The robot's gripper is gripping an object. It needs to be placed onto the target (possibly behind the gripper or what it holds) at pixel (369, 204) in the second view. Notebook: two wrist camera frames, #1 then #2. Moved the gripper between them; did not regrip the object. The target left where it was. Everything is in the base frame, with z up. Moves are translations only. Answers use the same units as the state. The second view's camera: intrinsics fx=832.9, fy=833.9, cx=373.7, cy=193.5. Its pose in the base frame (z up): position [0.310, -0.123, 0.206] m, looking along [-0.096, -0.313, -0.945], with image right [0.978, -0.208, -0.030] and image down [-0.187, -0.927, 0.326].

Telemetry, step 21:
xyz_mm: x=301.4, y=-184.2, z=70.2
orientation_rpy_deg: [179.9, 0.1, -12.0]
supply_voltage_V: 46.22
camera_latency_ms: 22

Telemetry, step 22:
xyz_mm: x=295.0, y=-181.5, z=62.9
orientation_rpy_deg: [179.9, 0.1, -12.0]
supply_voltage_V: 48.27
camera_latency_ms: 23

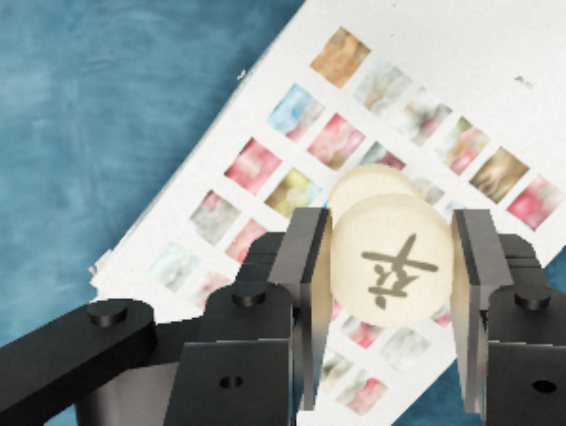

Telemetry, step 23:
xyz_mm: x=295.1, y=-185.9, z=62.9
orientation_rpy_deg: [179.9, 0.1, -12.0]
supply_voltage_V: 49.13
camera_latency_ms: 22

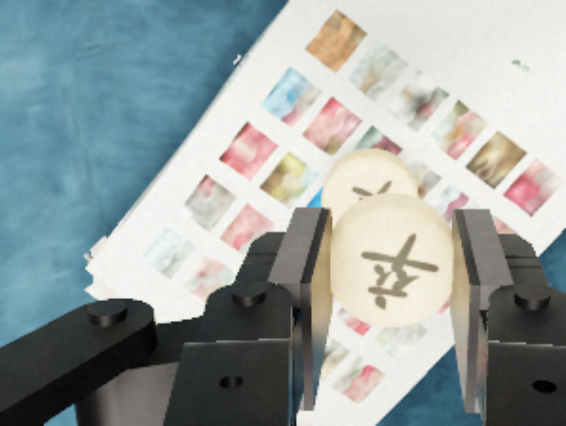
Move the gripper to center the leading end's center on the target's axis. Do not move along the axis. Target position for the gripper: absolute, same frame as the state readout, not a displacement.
x=287.4, y=-192.4, z=62.9
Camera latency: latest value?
22 ms
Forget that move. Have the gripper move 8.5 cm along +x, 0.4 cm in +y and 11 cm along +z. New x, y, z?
x=380.1, y=-181.9, z=172.9
